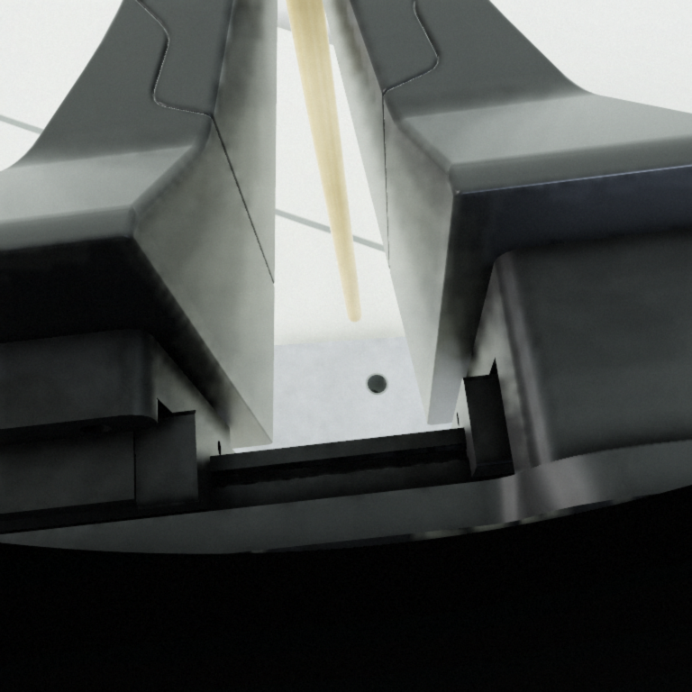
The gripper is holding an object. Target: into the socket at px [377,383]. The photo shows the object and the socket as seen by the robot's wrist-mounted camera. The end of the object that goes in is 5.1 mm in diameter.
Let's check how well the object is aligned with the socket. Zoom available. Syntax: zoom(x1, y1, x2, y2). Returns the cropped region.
zoom(290, 260, 470, 440)
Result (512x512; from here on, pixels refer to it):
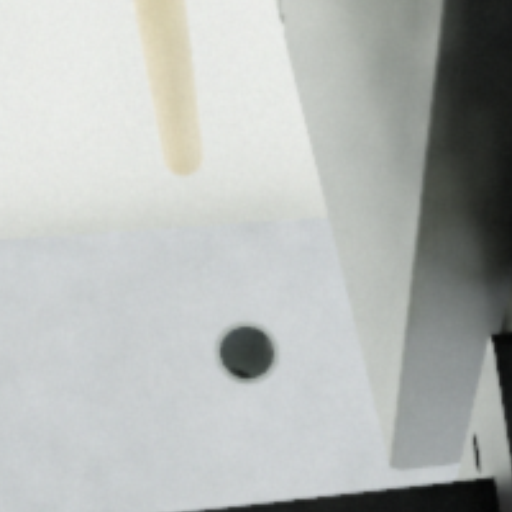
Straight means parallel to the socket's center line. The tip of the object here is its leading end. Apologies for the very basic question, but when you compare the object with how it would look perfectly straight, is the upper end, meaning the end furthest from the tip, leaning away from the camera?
No
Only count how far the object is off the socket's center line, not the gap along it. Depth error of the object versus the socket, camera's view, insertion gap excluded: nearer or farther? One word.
farther
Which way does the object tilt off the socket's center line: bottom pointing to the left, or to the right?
Right
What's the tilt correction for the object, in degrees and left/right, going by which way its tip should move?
6° left
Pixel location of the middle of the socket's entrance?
[247, 352]
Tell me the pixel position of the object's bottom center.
[183, 158]
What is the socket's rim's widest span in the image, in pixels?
55
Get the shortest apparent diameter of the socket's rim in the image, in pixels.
52
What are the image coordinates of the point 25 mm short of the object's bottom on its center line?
[172, 87]
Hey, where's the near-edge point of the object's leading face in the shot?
[178, 177]
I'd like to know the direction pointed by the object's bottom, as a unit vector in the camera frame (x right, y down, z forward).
[0.06, 0.27, 0.96]
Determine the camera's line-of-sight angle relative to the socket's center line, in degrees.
19
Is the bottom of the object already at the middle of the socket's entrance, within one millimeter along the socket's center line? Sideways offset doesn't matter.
No
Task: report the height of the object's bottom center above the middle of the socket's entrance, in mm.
10.4
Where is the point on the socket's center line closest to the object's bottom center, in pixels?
[256, 324]
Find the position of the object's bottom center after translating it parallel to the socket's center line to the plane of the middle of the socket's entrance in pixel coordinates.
[176, 190]
